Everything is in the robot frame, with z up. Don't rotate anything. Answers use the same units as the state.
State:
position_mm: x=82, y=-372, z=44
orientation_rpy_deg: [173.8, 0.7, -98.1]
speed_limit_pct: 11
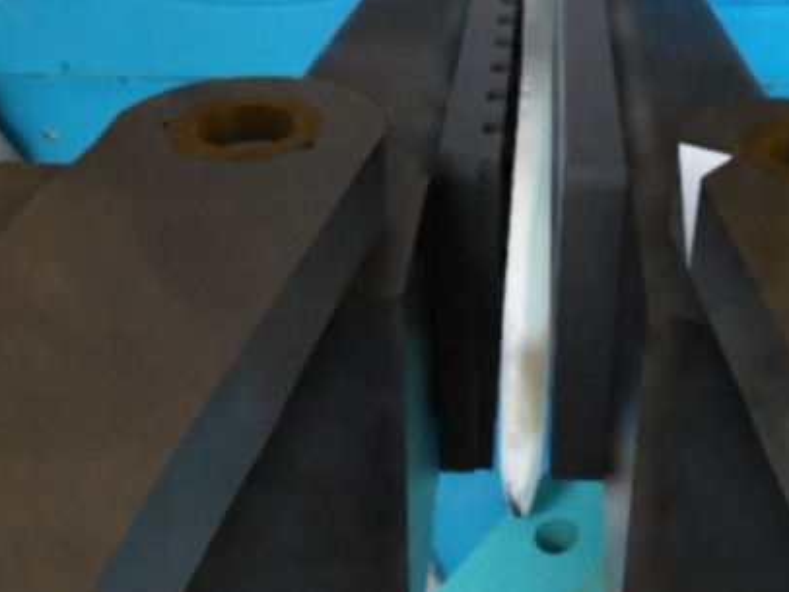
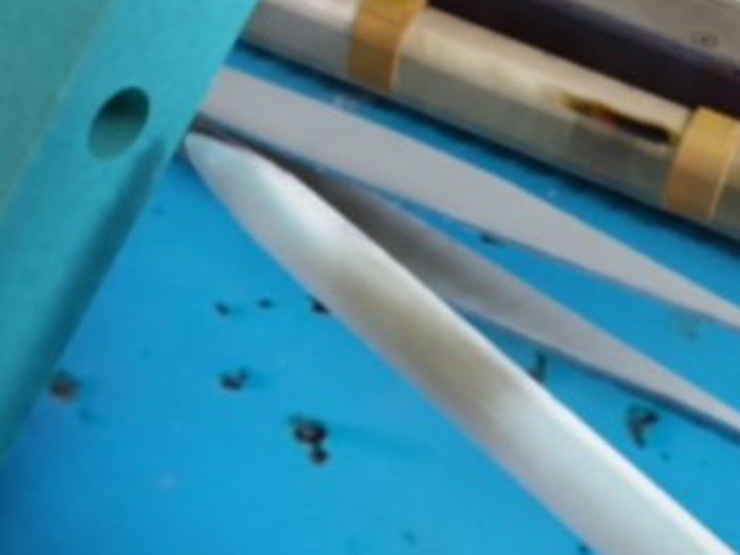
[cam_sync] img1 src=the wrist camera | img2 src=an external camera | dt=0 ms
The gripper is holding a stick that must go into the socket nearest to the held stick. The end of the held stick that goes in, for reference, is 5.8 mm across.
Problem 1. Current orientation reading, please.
[173.8, 0.7, -98.1]
